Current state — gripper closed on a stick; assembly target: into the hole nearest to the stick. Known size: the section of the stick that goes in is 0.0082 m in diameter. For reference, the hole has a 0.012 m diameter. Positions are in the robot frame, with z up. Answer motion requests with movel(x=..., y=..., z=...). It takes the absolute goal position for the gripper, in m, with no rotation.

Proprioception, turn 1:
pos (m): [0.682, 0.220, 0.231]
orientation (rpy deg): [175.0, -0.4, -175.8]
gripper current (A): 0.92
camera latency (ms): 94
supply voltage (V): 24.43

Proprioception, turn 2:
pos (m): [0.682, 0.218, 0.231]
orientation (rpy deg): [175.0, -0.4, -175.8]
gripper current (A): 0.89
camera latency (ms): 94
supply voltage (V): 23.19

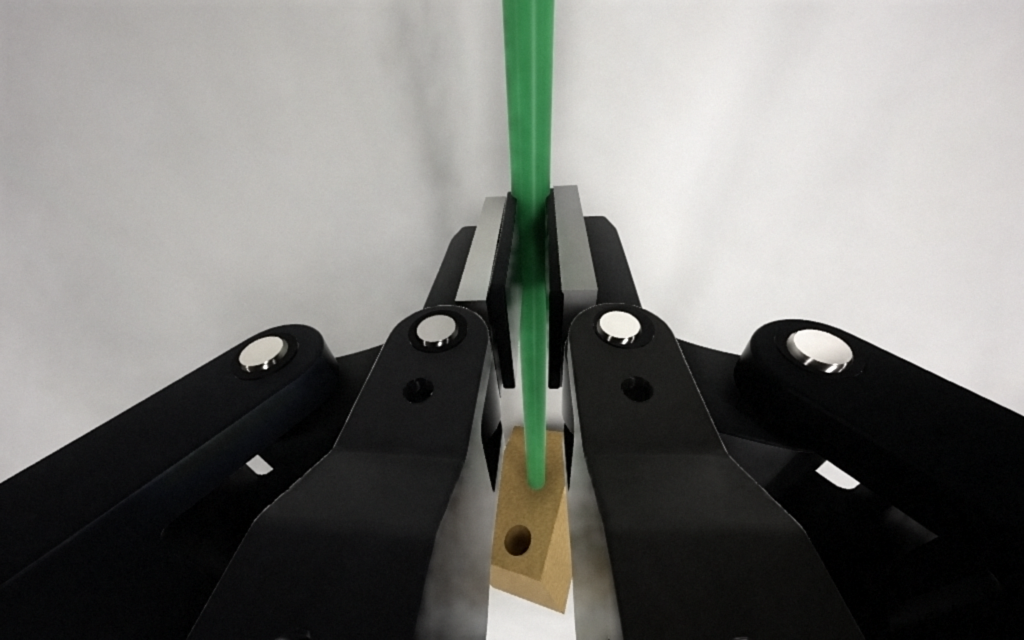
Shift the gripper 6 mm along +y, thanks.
movel(x=0.682, y=0.224, z=0.231)

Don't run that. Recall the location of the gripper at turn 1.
[0.682, 0.220, 0.231]
